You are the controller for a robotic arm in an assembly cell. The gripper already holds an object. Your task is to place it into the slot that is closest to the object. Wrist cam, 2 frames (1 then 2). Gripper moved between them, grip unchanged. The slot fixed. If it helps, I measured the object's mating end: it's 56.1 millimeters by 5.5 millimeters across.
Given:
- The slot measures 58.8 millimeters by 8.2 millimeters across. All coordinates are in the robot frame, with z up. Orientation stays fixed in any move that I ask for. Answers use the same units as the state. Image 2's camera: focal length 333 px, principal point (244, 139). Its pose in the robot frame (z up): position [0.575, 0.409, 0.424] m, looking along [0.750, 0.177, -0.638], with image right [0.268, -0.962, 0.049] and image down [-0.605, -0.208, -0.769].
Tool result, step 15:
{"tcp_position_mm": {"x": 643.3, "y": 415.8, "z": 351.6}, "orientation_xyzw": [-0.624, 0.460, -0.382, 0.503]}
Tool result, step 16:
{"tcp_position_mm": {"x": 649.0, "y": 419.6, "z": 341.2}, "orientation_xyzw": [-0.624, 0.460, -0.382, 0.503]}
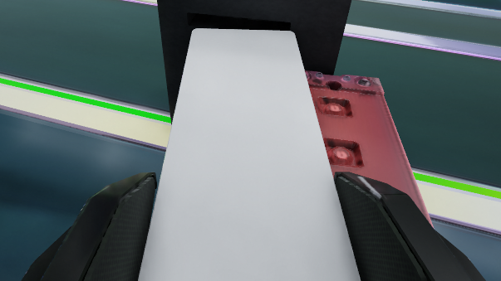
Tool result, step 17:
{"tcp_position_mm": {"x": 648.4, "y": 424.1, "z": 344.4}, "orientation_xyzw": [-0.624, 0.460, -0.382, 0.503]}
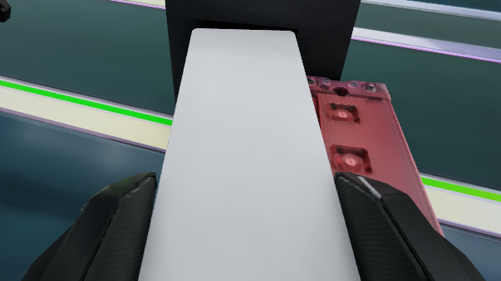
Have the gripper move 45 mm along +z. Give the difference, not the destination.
{"x": 0.0, "y": 0.0, "z": 45.0}
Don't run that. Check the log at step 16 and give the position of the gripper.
{"x": 649.0, "y": 419.6, "z": 341.2}
